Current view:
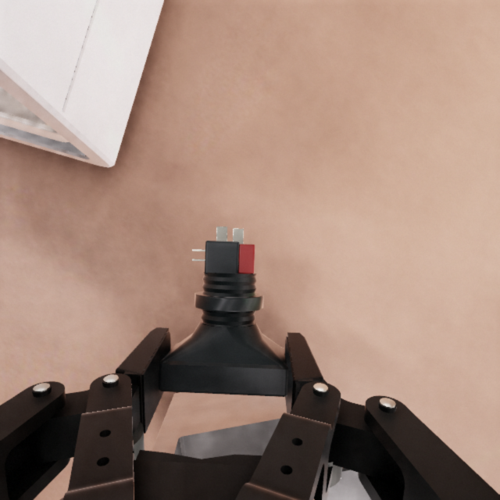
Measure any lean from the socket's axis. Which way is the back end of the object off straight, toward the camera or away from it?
Toward the camera, by 3°.
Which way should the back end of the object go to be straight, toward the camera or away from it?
Away from the camera, by 3°.
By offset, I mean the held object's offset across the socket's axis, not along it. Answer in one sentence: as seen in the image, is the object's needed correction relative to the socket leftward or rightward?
Its needed correction is rightward.
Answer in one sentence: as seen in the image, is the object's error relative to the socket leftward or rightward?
Its error is leftward.
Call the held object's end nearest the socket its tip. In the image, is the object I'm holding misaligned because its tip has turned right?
No
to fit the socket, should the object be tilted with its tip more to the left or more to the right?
right
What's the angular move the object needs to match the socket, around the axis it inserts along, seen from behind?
6 degrees counterclockwise
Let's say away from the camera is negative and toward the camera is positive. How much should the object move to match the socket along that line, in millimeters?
+12.5 mm
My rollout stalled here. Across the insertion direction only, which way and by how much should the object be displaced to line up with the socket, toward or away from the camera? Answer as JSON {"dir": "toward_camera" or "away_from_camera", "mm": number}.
{"dir": "toward_camera", "mm": 12.5}
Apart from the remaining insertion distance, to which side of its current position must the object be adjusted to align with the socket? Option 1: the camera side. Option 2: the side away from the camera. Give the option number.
1
